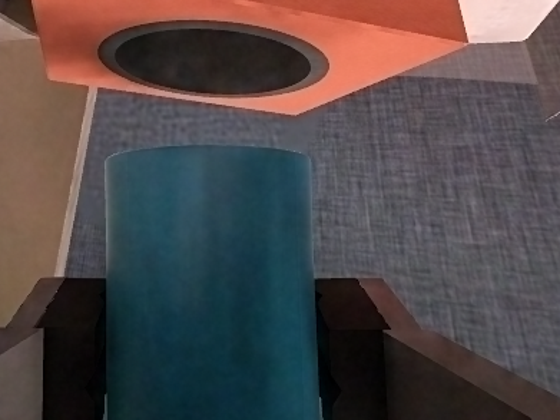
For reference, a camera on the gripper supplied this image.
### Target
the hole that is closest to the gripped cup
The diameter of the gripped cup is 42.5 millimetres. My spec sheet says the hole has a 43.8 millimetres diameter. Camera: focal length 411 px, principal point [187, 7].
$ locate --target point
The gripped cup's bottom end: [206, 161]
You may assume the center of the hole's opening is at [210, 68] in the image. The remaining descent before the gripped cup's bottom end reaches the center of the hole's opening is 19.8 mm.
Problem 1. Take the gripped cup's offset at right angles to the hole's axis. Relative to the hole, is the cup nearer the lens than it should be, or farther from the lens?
Farther

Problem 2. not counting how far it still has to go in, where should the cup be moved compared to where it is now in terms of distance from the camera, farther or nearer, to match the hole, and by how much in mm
nearer, 2.5 mm

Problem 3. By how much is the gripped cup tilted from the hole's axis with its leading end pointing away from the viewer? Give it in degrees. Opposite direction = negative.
+1

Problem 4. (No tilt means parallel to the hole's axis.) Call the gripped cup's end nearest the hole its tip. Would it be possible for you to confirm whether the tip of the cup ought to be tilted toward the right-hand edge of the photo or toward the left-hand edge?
It ought to be tilted toward the right-hand edge.

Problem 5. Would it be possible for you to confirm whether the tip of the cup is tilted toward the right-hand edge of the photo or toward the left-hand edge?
It is tilted toward the left-hand edge.

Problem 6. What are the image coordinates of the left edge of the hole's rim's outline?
[116, 61]

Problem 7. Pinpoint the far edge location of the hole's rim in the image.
[209, 93]

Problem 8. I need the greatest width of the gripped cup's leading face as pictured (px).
205 px

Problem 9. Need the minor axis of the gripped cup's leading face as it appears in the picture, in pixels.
29 px

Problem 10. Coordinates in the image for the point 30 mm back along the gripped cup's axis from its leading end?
[210, 340]

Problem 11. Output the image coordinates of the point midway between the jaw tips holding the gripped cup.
[209, 311]

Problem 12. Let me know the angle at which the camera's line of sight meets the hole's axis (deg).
71°

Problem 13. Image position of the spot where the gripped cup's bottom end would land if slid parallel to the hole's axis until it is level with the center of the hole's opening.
[211, 71]
